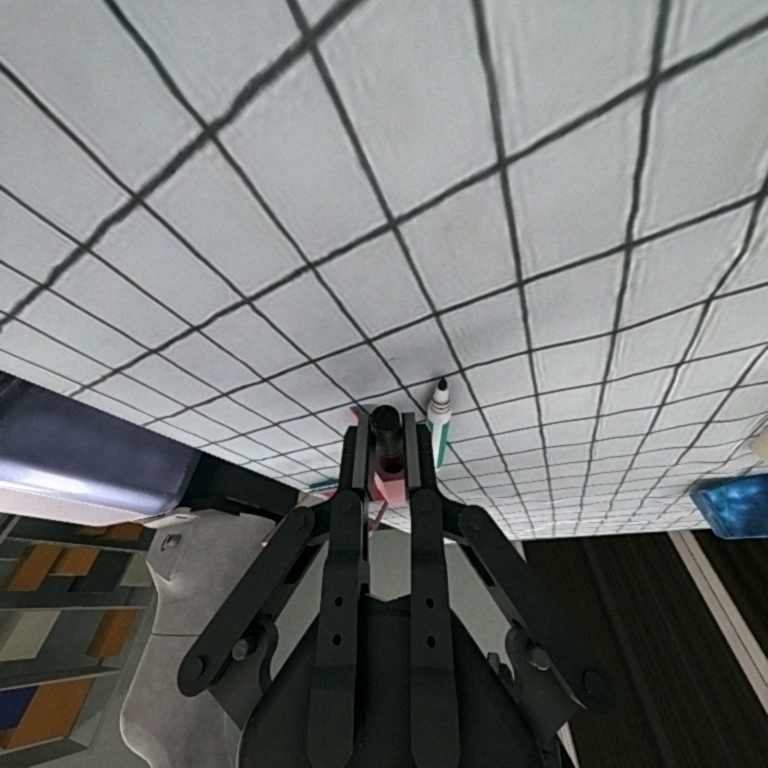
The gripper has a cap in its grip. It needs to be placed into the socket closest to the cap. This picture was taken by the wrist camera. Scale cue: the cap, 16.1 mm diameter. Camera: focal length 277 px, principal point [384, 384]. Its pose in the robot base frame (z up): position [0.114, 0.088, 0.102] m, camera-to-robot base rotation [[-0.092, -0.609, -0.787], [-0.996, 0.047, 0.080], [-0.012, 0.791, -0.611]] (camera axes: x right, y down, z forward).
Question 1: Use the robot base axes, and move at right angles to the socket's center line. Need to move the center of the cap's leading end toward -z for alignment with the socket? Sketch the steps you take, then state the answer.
Move to the right ≈ -0.3 mm, along [0.00, -0.99, -0.15]
Move further from the camera ≈ -2.7 mm, along [0.00, 0.15, -0.99]
z: -0.3 × -0.15 + -2.7 × -0.99 = 2.7 mm
Final answer: No
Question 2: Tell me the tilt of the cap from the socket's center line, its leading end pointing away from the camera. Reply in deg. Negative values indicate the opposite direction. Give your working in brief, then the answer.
Leading end at [390, 444]
30 mm back along its center line: [387, 427]
If it were straight, that would be at [386, 418]
The difference has a component of 8.6 px nearer to the camera
At about 1.74 px/mm, that's 8.6 / 1.74 = 4.9 mm
Its rear end leans asin(4.9 / 30) = 9° that way, so its leading end points further from the camera
Final answer: 9
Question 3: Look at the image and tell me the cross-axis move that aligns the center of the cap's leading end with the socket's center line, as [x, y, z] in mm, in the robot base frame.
[0.0, -0.1, 2.7]
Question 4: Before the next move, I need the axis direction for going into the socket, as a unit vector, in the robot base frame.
[-1.00, 0.00, 0.00]
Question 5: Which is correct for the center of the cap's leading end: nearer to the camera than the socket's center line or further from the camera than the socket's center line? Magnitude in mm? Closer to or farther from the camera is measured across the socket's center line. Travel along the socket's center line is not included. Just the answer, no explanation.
Further, 2.7 mm
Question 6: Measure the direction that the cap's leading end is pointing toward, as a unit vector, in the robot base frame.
[-0.99, 0.01, -0.17]
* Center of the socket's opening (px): [392, 460]
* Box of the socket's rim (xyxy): [379, 447, 406, 473]
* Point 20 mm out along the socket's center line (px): [390, 446]
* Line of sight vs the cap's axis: 16°
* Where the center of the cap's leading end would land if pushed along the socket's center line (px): [392, 456]
